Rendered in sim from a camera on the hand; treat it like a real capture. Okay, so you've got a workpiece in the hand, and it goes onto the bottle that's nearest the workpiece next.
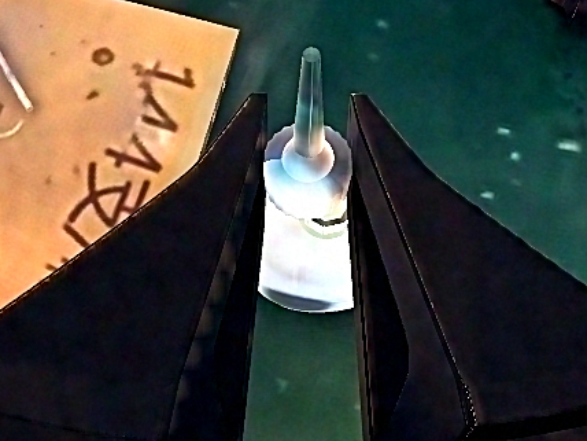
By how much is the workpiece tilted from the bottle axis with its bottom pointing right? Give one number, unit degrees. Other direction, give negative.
0
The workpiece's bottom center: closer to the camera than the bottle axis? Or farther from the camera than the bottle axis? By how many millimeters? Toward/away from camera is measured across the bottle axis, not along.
3 mm closer
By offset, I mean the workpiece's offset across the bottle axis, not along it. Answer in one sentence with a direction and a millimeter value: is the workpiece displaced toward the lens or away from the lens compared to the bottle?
It is displaced 3 mm toward the lens.
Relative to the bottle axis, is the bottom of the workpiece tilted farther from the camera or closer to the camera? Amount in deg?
2 degrees closer
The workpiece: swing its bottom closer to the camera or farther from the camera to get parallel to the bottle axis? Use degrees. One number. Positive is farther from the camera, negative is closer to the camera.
2
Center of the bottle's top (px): (328, 201)
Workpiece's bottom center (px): (307, 180)
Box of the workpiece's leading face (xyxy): [263, 141, 350, 220]
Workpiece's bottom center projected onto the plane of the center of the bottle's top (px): (306, 214)
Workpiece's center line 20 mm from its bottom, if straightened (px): (307, 142)
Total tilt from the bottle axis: 2 degrees
